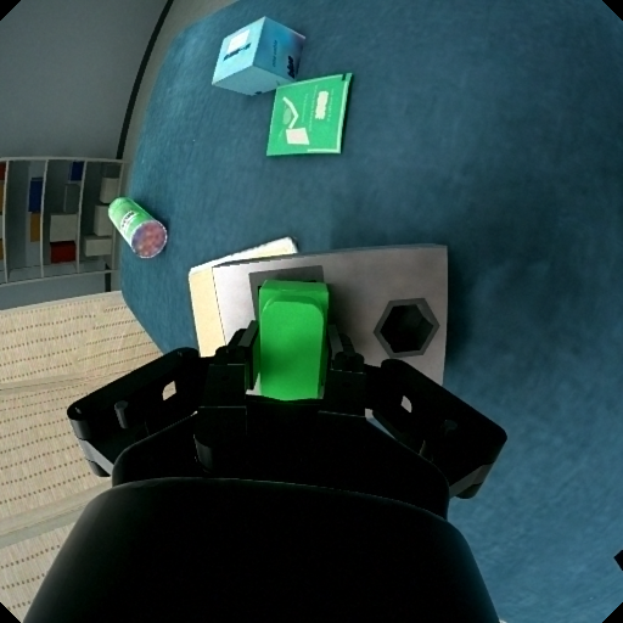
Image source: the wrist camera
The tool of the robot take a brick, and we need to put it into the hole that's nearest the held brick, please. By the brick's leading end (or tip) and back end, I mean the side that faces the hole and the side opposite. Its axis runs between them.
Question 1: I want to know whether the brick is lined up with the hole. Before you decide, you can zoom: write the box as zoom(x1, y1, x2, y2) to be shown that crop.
zoom(180, 230, 370, 420)
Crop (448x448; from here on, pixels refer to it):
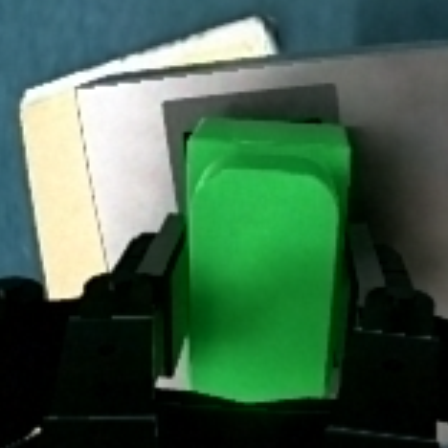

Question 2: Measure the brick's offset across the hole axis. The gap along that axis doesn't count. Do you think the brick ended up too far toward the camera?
Yes

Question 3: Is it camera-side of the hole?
Yes.

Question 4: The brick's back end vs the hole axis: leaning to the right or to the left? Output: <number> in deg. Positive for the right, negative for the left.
4

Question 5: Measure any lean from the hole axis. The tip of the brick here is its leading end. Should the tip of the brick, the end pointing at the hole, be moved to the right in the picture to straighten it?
Yes

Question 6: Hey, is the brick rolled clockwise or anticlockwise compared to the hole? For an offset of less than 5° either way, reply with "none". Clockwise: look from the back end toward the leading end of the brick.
Clockwise

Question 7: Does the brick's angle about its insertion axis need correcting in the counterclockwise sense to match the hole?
Yes.
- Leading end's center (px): [266, 254]
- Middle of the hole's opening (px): [267, 256]
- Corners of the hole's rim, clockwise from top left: [182, 132], [322, 118], [345, 367], [220, 374]
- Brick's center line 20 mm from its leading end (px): [262, 288]
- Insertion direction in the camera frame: [0.05, -0.27, 0.96]
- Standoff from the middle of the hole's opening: 3.2 mm
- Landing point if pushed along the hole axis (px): [267, 249]
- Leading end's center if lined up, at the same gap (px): [265, 261]
